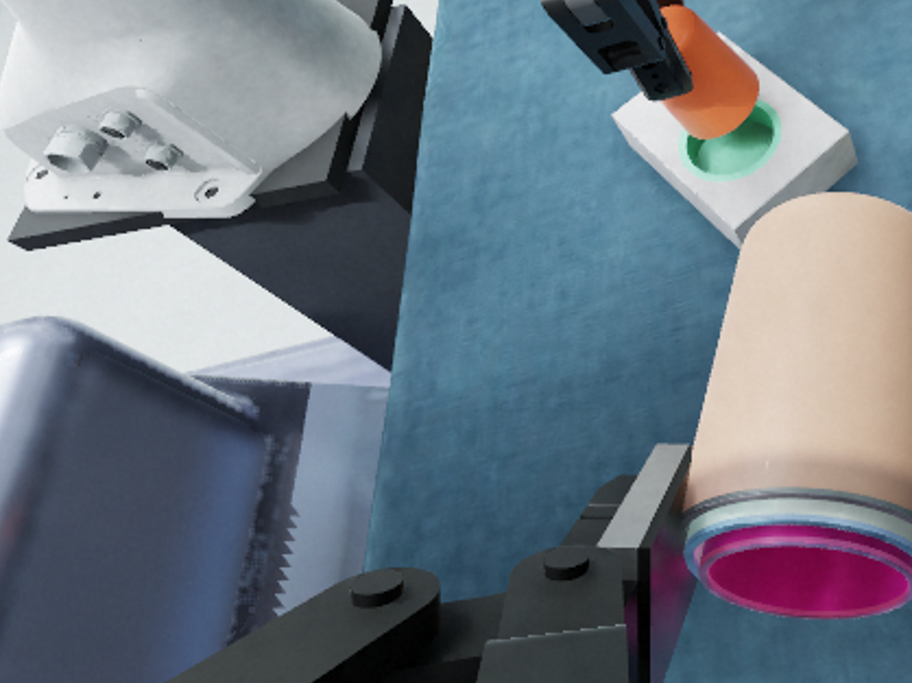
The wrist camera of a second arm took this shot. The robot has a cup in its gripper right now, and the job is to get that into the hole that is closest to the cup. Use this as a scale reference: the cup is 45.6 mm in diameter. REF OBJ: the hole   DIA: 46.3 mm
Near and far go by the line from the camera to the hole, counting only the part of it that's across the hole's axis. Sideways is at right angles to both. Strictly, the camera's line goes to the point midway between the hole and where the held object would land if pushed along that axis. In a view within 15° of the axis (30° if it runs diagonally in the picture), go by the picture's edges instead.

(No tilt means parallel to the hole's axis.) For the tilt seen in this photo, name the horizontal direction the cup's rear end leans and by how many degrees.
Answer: Left, 14°
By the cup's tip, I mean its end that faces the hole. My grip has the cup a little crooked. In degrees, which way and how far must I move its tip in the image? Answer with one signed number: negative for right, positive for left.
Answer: 14°
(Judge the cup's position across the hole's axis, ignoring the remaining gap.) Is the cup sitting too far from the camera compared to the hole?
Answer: Yes
